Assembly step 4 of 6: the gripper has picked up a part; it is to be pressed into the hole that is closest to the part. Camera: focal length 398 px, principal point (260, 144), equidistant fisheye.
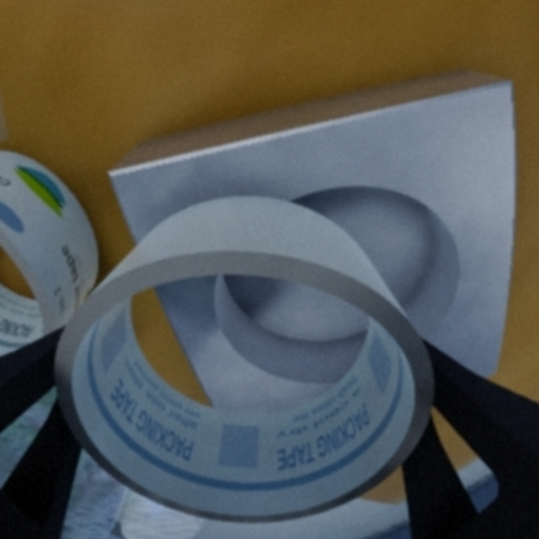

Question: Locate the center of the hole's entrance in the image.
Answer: (342, 303)
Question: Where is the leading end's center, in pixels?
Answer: (248, 327)
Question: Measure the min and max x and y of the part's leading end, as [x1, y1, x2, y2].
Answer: [118, 196, 382, 422]
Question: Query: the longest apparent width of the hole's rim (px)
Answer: 250
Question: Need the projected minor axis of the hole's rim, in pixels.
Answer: 191
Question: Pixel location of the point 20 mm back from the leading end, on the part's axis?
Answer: (245, 364)
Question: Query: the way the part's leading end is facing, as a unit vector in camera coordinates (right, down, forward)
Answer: [0.02, -0.08, 1.00]
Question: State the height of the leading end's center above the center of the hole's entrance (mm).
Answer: 15
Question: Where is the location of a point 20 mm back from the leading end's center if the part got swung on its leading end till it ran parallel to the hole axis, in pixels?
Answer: (246, 374)
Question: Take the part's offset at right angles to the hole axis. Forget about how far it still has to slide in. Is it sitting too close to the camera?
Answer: Yes
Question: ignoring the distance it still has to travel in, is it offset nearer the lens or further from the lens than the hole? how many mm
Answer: nearer the lens, 7 mm
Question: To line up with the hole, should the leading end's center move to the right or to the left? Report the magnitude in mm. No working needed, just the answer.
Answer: 32 mm right
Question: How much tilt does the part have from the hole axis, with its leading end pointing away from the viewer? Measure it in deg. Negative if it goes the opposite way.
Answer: 11
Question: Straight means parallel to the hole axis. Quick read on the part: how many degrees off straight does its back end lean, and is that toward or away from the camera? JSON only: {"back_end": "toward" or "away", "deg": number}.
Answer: {"back_end": "toward", "deg": 11}
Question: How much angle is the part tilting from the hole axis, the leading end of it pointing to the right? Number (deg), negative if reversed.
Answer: -1
